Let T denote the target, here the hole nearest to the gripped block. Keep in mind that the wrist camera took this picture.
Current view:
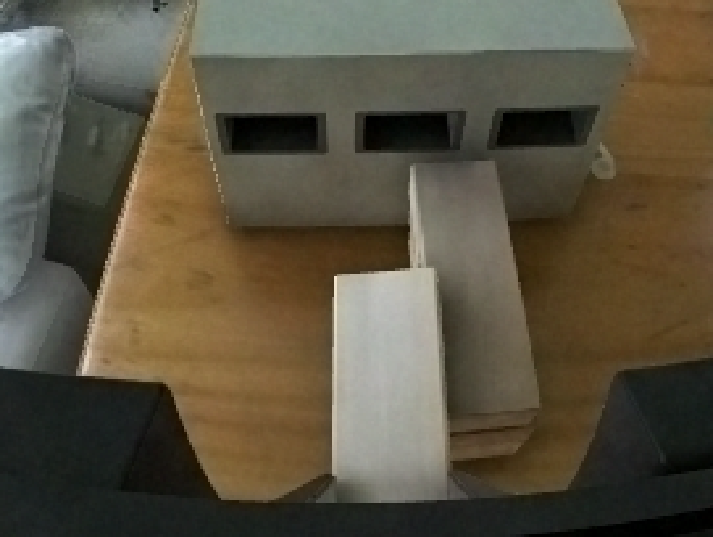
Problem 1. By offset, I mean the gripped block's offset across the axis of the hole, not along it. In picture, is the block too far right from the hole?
No
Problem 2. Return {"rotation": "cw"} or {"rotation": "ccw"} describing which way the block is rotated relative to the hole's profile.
{"rotation": "ccw"}
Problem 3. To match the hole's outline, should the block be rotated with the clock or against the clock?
with
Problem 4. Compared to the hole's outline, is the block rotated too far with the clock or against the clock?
against
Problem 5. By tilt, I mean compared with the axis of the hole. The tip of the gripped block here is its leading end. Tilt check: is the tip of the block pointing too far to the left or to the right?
right
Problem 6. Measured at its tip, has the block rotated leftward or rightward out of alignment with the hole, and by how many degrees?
Rightward, 2°
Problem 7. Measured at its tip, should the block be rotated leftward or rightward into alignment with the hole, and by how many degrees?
Leftward, 2°
